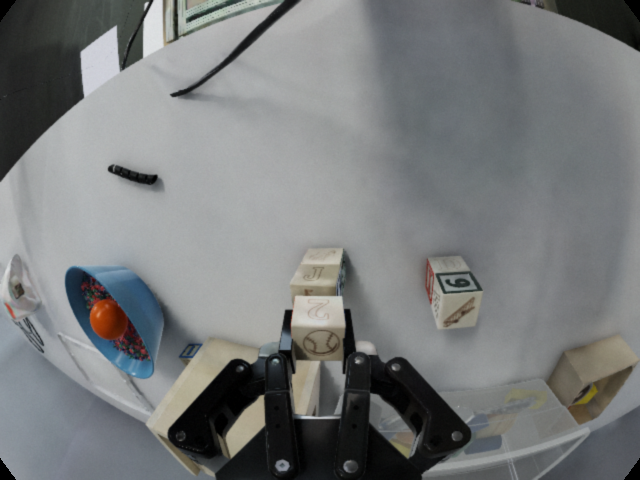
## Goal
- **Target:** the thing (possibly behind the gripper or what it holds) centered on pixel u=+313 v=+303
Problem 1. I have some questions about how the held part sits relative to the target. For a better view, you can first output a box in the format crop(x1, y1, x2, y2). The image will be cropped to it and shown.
crop(260, 250, 370, 360)
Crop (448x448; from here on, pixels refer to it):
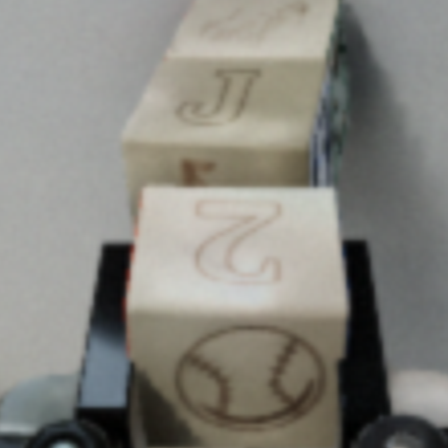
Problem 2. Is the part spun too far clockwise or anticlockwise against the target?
clockwise
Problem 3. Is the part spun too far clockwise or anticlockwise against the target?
clockwise
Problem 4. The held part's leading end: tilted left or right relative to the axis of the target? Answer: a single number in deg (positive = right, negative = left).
-10
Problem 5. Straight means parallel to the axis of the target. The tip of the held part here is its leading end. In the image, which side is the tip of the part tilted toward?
Left
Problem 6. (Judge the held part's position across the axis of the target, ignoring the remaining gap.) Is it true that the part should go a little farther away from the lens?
No
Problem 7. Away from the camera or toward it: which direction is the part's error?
Away from the camera.
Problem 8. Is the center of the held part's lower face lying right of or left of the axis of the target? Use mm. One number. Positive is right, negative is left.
5.1
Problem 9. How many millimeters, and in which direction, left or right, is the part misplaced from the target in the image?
5.1 mm, right
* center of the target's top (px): (219, 217)
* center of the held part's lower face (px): (238, 258)
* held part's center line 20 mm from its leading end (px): (237, 339)
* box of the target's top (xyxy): [117, 136, 316, 292]
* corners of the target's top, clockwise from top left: (117, 136), (309, 143), (316, 292), (138, 282)
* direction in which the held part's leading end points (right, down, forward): [0.00, -0.38, 0.93]
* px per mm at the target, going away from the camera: 4.8
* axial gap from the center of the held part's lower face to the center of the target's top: 4.7 mm
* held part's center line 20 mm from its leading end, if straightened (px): (214, 337)
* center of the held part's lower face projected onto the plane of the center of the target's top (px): (243, 241)
